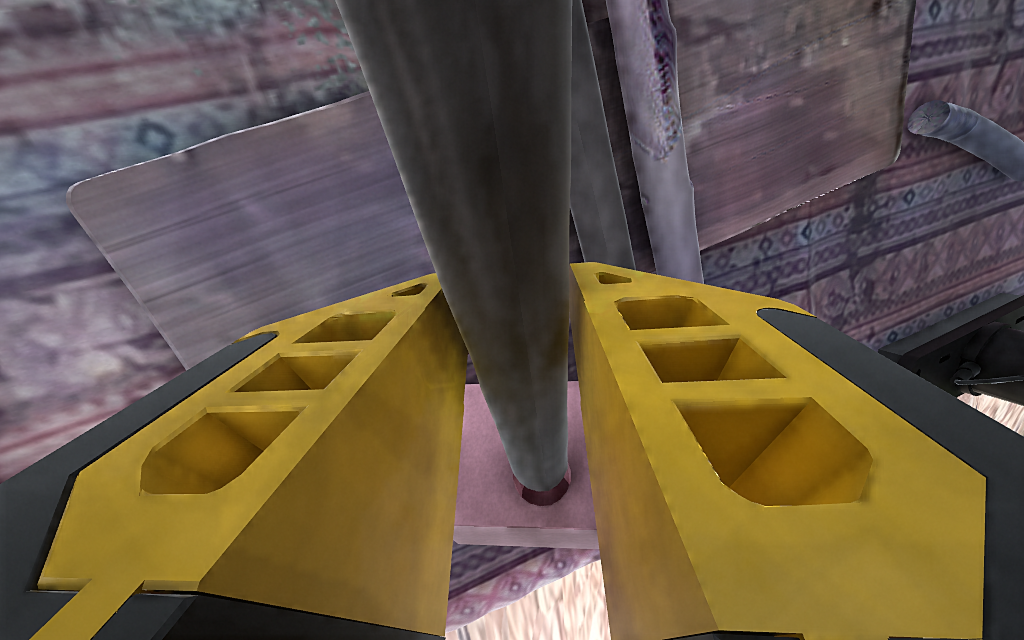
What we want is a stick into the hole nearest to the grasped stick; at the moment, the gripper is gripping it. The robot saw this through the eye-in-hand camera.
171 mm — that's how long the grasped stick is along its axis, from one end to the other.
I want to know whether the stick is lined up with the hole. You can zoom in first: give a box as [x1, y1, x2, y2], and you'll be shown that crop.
[460, 350, 710, 600]
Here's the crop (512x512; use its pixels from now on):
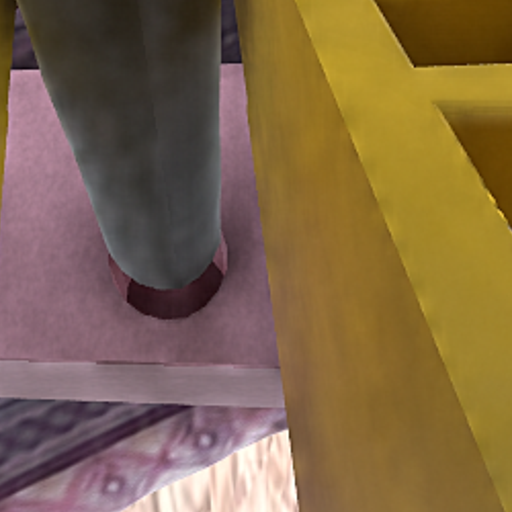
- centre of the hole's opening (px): (166, 254)
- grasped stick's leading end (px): (162, 228)
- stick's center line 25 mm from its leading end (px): (153, 178)
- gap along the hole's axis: 9.3 mm
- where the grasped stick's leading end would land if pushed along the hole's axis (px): (166, 245)
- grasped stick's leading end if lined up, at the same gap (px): (162, 237)
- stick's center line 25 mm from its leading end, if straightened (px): (148, 170)
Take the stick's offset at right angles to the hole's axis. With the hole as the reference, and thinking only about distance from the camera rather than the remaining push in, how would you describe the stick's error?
Further from the camera than the target
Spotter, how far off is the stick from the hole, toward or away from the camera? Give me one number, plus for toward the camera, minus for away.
-1.7 mm
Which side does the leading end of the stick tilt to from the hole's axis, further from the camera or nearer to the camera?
further
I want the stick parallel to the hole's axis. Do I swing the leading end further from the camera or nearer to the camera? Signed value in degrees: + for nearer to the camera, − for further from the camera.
3
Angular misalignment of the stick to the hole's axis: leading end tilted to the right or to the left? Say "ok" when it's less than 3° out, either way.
ok
